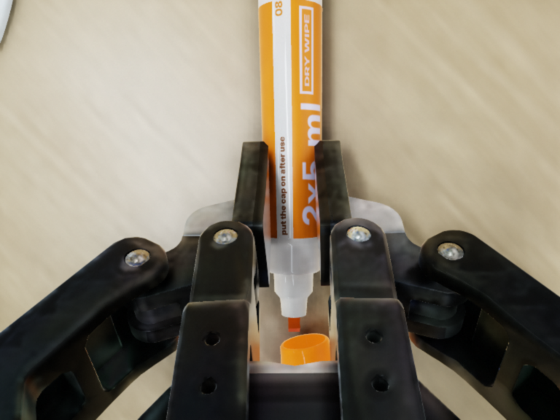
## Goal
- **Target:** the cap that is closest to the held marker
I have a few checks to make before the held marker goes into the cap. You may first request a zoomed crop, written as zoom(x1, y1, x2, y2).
zoom(220, 210, 390, 380)
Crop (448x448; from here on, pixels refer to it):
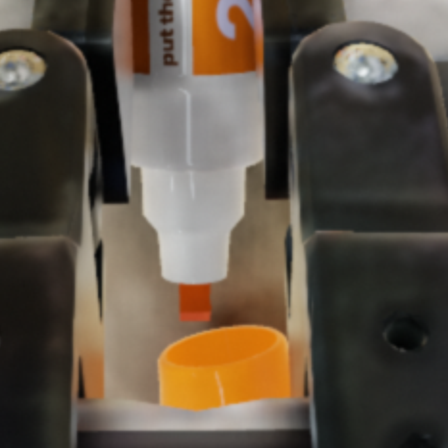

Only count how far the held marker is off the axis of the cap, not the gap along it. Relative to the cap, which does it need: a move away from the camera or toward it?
away

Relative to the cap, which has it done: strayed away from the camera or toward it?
toward

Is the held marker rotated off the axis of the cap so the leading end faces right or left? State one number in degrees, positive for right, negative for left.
-9

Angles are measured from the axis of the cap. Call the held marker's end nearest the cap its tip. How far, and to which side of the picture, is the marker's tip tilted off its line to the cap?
9° to the left

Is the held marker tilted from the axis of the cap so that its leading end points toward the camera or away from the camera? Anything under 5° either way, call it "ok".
ok

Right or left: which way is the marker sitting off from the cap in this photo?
left

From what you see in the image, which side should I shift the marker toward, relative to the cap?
The right
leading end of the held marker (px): x=195, y=325
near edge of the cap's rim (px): x=225, y=364
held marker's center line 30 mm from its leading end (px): x=191, y=60
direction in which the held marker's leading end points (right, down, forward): [0.01, 1.00, 0.07]
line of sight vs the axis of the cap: 73°
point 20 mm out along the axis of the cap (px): x=191, y=177
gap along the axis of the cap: 4.0 mm
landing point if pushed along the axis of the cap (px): x=201, y=359
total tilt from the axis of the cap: 9°
